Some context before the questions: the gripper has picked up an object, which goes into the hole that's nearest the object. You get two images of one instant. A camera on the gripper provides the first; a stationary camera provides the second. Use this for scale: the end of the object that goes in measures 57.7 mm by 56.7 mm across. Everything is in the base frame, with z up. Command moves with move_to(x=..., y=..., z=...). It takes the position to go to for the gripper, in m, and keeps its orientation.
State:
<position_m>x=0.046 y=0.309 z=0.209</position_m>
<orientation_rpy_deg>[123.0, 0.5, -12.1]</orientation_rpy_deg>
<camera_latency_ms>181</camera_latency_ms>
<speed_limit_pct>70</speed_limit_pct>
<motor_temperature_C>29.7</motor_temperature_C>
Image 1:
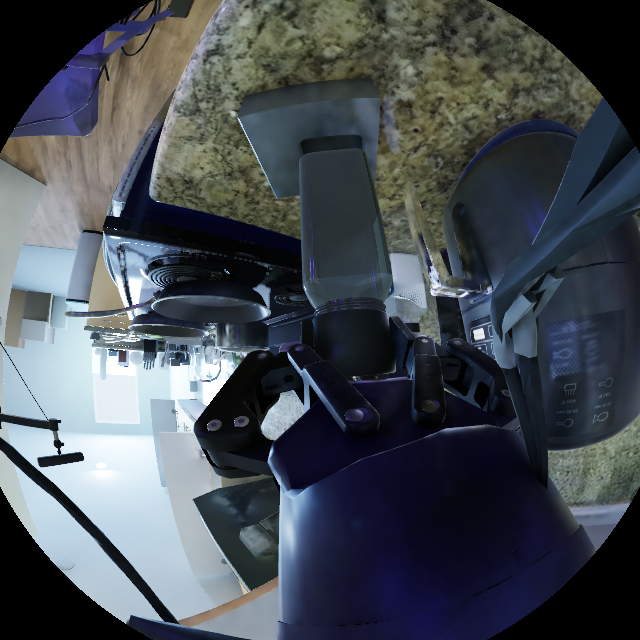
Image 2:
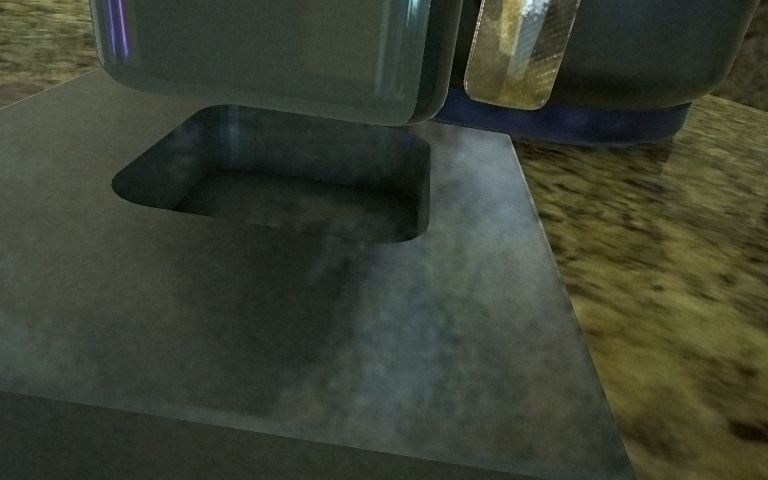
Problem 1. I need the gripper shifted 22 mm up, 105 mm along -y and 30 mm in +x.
move_to(x=0.076, y=0.204, z=0.231)
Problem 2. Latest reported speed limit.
70%
